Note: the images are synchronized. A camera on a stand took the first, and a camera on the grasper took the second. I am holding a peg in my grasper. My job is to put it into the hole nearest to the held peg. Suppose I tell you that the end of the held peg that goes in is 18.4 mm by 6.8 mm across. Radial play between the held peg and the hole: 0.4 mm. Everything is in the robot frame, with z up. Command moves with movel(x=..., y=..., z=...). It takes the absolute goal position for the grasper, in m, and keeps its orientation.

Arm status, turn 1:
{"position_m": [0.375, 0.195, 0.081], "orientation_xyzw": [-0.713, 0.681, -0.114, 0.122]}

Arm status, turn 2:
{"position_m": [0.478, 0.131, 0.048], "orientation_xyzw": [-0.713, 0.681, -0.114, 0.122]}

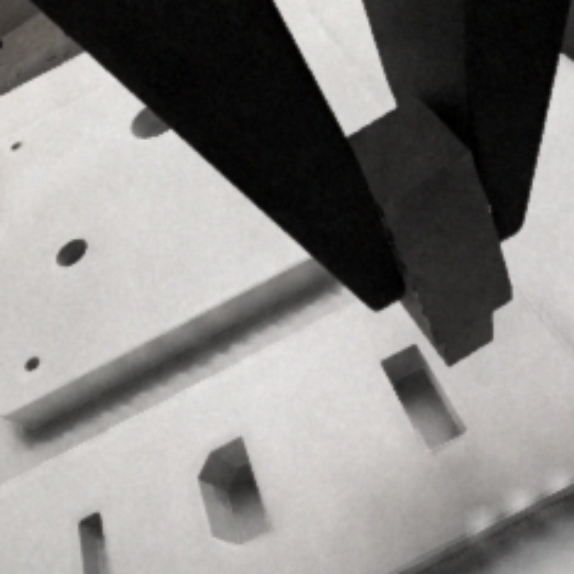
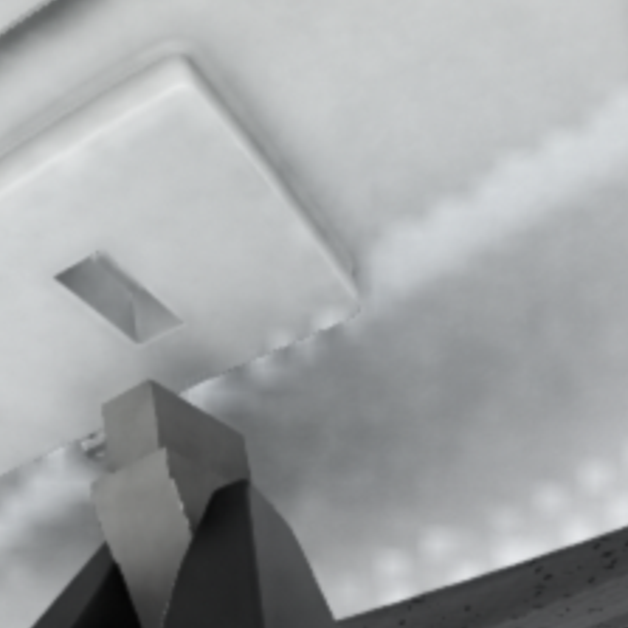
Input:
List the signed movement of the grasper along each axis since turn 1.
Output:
[0.103, -0.064, -0.033]
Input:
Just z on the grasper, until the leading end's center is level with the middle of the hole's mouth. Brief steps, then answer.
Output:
Now at [0.478, 0.131, 0.048]
Move by [0.000, 0.000, -0.022]
x: 0.478 + 0.000 = 0.478
y: 0.131 + 0.000 = 0.131
z: 0.048 - 0.022 = 0.026
Answer: movel(x=0.478, y=0.131, z=0.026)
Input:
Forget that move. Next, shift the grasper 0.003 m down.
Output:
movel(x=0.478, y=0.131, z=0.045)
